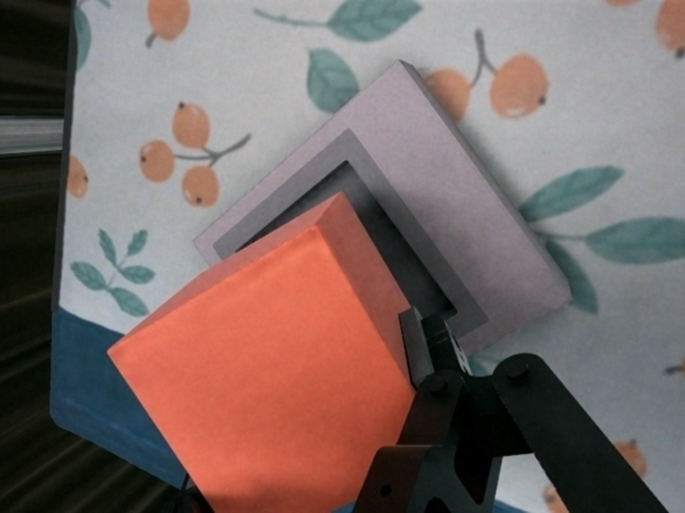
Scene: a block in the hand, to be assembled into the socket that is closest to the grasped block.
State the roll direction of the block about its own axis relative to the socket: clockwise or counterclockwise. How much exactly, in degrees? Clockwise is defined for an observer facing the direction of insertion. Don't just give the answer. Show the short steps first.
Across its leading end, its midline runs from (264, 235) to (362, 389)
Matched to the socket, that would run from (254, 242) to (372, 383)
So it's rolled about 8° clockwise
Answer: Clockwise, 8°
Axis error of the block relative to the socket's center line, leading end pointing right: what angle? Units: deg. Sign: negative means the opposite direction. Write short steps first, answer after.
Leading end at (315, 314)
50 mm back along its center line: (290, 378)
If it were straight, that would be at (250, 375)
The difference has a component of 38.4 px right
At about 3.12 px/mm, that's 38.4 / 3.12 = 12.3 mm
Its back end leans asin(12.3 / 50) = 14° that way, so its leading end points left
Answer: -14
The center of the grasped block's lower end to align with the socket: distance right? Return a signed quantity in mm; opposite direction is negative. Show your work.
Leading end at (315, 314), socket at (337, 282)
Gap along the axis ≈ 21.7 mm
Pushed straight in, it lands at (334, 296)
Its miss has a component of 2.7 px left
Scale that way ≈ 2.24 px/mm
Offset = 2.7 / 2.24 = 1.2 mm
Answer: 1.2
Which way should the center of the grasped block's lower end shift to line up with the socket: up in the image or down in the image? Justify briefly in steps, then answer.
Leading end at (315, 314), socket at (337, 282)
Gap along the axis ≈ 21.7 mm
Pushed straight in, it lands at (334, 296)
Its miss has a component of 14.5 px down in the image
Scale that way ≈ 2.23 px/mm
Offset = 14.5 / 2.23 = 6.5 mm
Answer: Up
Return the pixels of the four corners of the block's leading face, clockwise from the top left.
(192, 277), (342, 190), (438, 352), (291, 423)
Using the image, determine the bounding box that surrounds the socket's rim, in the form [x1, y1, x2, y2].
[230, 158, 459, 389]
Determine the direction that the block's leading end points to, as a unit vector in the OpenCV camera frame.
[0.09, -0.26, 0.96]
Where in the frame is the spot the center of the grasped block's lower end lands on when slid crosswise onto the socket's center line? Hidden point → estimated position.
(317, 299)
